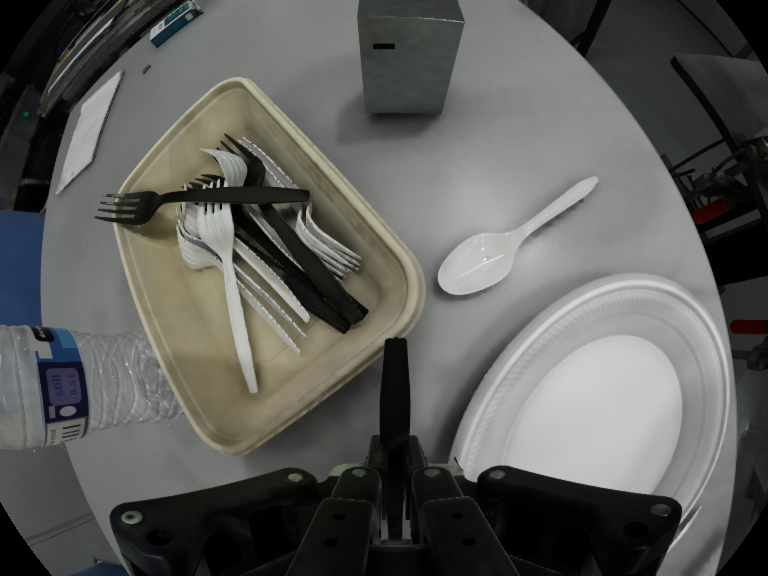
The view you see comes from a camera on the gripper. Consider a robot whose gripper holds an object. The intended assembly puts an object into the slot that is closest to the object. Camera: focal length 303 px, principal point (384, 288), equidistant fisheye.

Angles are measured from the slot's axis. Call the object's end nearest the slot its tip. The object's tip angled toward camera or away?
toward
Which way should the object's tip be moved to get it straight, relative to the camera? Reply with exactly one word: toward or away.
away
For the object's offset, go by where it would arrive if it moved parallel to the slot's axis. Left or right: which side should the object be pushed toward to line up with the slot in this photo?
left
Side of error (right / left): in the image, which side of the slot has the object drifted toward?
Right
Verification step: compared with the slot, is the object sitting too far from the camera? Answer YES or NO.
NO
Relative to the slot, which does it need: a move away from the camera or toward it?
away
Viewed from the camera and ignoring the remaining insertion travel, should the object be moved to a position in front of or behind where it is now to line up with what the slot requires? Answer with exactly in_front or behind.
behind
